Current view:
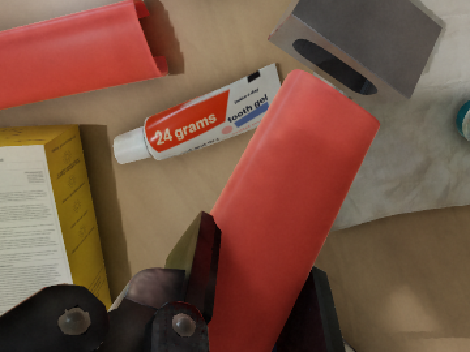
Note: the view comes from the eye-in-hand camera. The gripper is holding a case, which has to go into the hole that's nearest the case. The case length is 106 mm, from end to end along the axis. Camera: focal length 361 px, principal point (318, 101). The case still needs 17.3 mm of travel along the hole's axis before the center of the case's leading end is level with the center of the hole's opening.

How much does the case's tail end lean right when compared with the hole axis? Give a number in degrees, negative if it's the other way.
0.2

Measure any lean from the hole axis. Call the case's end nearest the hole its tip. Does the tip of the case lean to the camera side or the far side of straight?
It leans to the far side, by 6.9°.

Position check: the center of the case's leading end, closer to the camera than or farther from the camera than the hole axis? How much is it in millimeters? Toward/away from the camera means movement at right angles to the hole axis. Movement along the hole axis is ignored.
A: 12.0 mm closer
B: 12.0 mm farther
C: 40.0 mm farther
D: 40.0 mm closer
A

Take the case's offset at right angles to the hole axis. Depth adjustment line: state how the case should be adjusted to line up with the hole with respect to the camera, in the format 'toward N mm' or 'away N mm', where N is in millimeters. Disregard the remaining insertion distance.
away 12.0 mm
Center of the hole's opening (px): (335, 68)
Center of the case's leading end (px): (334, 100)
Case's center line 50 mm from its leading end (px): (273, 217)
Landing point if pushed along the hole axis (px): (353, 65)
